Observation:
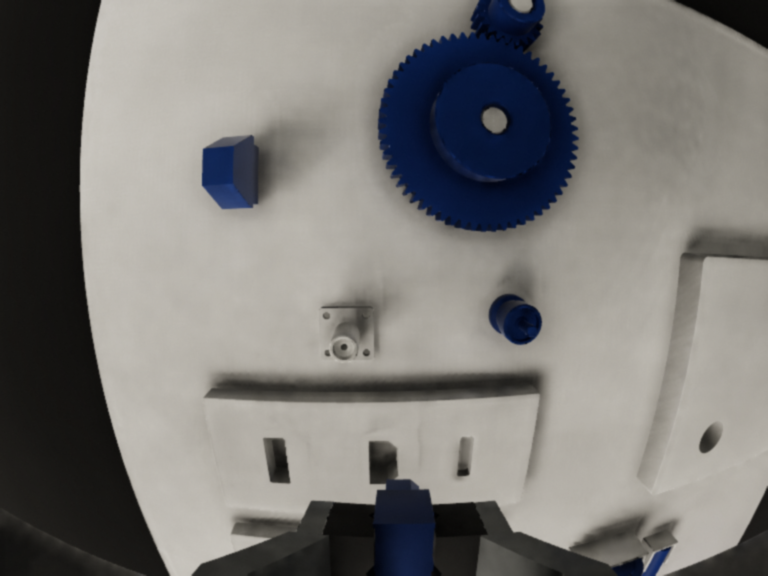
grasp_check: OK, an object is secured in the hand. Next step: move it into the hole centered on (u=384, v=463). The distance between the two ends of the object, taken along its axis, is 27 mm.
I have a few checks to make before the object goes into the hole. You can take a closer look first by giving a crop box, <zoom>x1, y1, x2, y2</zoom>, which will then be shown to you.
<zoom>260, 296, 540, 576</zoom>
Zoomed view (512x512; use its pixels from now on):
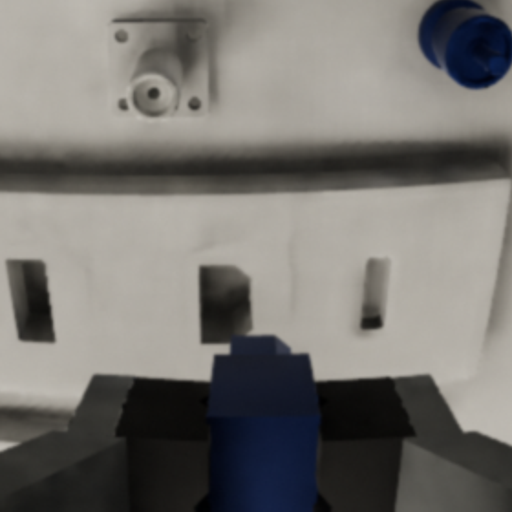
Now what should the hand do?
Swing the object's tail end 3° right and 14° away from the camera, pivoting on its leading end. Move the object 4.3 mm left and 10.0 mm away from the camera. Then guide it straight in.
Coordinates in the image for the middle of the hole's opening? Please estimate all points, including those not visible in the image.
[226, 306]
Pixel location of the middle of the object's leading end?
[260, 386]
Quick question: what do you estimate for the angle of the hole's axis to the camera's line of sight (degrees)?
36
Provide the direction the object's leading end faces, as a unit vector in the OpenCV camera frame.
[0.03, 0.07, 1.00]
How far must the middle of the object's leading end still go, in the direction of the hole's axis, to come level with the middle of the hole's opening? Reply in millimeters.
34.9 mm
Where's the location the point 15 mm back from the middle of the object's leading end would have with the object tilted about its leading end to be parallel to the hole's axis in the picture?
[269, 462]
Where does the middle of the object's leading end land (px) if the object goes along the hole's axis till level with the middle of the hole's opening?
[246, 260]
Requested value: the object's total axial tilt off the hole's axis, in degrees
14
